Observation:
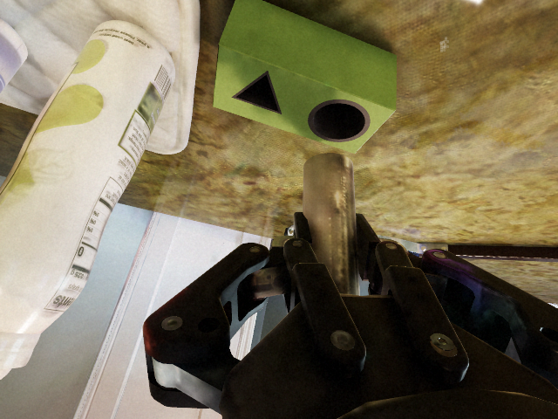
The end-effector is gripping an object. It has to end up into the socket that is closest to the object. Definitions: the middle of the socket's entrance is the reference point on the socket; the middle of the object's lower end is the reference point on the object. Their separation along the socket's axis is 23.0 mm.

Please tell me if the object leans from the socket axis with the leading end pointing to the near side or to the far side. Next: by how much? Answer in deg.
4 deg to the near side

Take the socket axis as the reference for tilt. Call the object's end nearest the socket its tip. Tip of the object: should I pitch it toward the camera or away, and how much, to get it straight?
Away, 4°

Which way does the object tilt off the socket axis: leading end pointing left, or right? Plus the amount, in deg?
7 deg left

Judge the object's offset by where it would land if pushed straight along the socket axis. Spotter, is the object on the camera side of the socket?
No

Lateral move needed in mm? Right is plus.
3 mm

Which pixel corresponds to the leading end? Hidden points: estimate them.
(327, 165)

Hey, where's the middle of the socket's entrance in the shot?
(338, 122)

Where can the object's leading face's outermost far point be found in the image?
(326, 177)

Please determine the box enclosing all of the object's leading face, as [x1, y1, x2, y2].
[303, 152, 353, 177]

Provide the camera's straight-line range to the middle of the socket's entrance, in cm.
18.7 cm

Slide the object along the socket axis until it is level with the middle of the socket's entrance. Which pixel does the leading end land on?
(331, 135)
